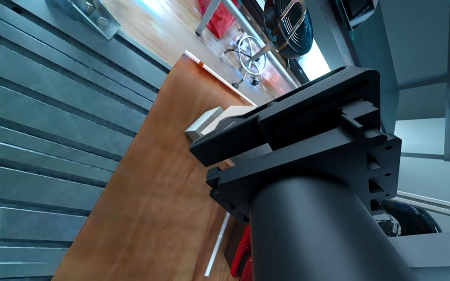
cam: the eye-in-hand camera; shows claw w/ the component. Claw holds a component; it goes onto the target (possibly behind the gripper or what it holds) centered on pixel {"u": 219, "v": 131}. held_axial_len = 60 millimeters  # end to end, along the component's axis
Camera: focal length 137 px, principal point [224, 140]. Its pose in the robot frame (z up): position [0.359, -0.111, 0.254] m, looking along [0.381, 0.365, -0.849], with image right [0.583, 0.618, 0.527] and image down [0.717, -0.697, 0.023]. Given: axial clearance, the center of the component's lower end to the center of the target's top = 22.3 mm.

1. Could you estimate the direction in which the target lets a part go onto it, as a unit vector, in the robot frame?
[0.00, 0.00, -1.00]
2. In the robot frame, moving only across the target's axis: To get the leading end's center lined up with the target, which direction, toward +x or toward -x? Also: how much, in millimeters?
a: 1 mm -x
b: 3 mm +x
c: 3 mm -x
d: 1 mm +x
c
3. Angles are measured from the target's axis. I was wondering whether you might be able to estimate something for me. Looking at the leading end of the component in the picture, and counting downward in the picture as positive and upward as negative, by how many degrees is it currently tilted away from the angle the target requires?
-11.4°
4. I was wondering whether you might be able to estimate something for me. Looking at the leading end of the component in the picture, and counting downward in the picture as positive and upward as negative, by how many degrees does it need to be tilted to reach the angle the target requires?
+11.4°
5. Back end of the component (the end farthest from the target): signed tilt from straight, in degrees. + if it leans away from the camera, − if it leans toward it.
-5.6°
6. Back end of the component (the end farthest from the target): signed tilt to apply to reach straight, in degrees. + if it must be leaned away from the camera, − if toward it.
5.6°
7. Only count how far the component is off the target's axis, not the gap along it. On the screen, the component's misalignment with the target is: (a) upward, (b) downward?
(b) downward
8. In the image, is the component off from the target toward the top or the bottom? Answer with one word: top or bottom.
bottom
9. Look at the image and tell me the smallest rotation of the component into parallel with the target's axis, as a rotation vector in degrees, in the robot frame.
[-12, -5, 0]
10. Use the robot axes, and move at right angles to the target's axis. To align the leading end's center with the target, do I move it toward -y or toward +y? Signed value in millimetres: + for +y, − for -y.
3
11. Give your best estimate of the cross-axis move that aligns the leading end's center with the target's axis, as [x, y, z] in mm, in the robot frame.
[-2.7, 2.8, 0.0]
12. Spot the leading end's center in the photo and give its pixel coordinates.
[226, 133]
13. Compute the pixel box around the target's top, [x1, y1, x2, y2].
[194, 106, 240, 157]
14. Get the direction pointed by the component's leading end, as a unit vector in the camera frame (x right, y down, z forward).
[-0.44, -0.23, 0.87]
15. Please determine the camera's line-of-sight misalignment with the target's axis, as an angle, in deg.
29.7
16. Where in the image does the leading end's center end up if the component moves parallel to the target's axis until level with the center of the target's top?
[219, 134]
